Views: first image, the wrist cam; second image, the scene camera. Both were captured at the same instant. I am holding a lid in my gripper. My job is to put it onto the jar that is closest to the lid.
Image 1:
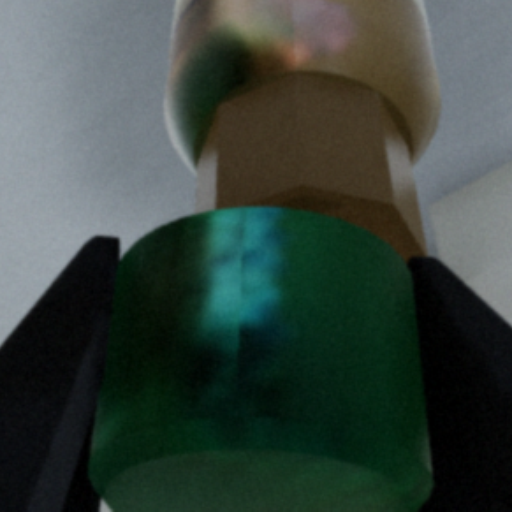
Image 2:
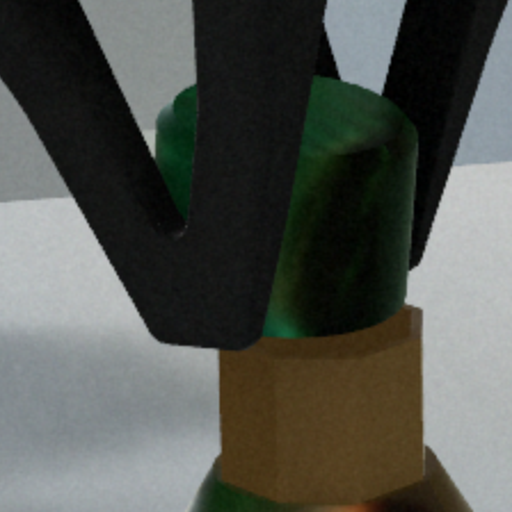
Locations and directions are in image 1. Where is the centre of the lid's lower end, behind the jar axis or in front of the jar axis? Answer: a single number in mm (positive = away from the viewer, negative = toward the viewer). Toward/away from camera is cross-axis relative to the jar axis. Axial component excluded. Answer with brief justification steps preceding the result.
Image 1: leading end at (262, 294), jar at (308, 267)
Image 2: leading end at (277, 286), jar at (320, 322)
Let g be the gap along the axis, d the offset away from image 1's camera, and s the offset to the right in image 1
s ≈ -5.2 mm
In image 1 it looks 2.5 mm out along the axis: 0.76 g + 0.65 d + 0.02 s = 2.5
In image 2 it looks 4.6 mm out along the axis: 0.94 g - 0.15 d + 0.3 s = 4.6
Solving: g = 6.1 mm, d = -3.1 mm
=> -3.1

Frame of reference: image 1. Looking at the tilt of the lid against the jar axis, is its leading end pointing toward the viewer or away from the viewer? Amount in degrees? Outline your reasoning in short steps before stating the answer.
Leading end at (262, 294)
20 mm back along its center line: (262, 477)
If it were straight, that would be at (265, 465)
The difference has a component of 13.2 px away from the viewer
At about 5.28 px/mm, that's 13.2 / 5.28 = 2.5 mm
Its back end leans asin(2.5 / 20) = 7° that way, so its leading end points toward the viewer
=> toward, 7°

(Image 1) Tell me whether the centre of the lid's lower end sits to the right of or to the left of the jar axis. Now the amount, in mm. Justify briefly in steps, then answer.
Leading end at (262, 294), jar at (308, 267)
Gap along the axis ≈ 6.1 mm
Pushed straight on, it lands at (261, 251)
Its miss has a component of 45.9 px to the left
Scale that way ≈ 8.88 px/mm
Offset = 45.9 / 8.88 = 5.2 mm
=> left, 5.2 mm
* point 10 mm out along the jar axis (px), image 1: (312, 339)
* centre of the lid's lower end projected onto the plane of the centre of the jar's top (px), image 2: (278, 332)

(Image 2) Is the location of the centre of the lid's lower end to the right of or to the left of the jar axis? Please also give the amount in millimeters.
left, 5.1 mm
